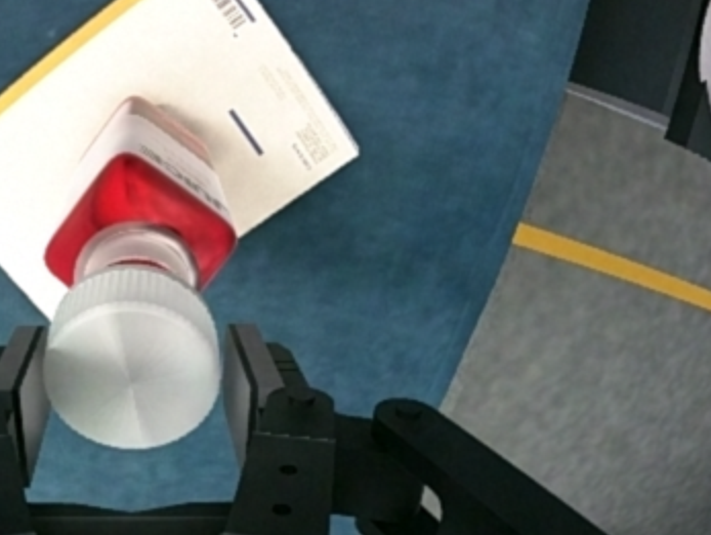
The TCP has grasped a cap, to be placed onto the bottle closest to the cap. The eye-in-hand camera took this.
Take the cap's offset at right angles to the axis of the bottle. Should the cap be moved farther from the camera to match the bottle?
Yes

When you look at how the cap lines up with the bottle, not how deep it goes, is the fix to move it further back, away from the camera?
Yes

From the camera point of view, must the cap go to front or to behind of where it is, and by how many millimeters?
To behind, 8.6 mm
